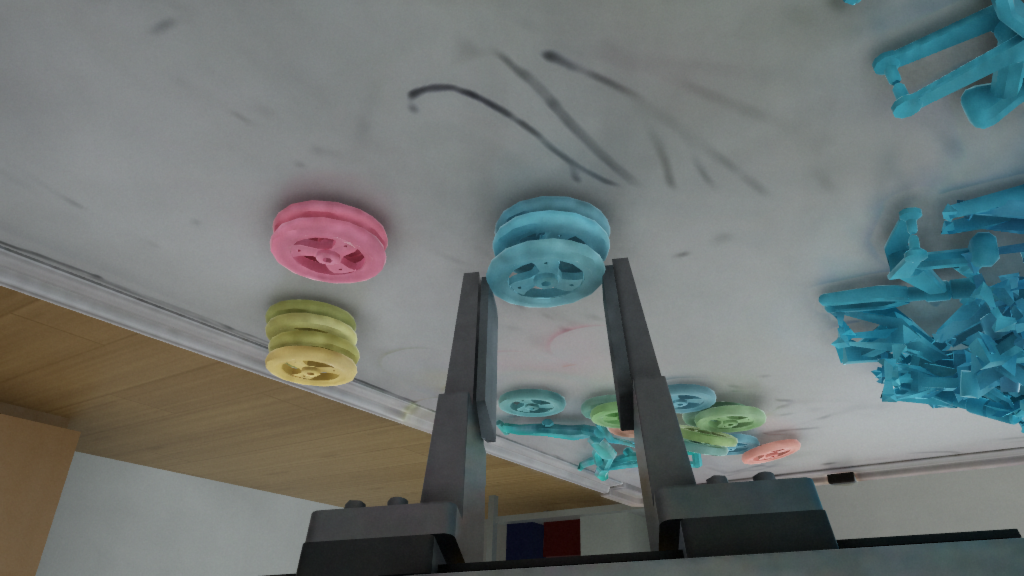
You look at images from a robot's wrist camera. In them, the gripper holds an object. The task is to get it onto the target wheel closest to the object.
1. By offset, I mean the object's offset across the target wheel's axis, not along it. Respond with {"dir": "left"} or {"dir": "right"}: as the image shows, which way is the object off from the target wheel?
{"dir": "left"}
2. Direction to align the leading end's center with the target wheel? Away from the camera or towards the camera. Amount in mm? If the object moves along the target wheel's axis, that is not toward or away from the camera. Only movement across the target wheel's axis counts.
1 mm towards
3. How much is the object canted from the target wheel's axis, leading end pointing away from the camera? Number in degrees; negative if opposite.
1
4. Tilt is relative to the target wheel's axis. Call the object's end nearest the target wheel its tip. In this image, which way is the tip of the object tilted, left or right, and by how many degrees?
Left, 4 degrees
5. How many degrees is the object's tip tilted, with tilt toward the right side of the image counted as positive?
-4°
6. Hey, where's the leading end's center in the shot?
(545, 267)
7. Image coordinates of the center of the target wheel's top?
(550, 255)
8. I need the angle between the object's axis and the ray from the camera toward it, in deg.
59
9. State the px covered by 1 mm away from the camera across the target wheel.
1.9
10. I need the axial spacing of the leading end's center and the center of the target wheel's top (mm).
3
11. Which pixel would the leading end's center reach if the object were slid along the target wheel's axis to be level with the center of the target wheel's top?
(545, 256)
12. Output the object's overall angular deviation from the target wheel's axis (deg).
4
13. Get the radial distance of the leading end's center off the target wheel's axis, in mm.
2
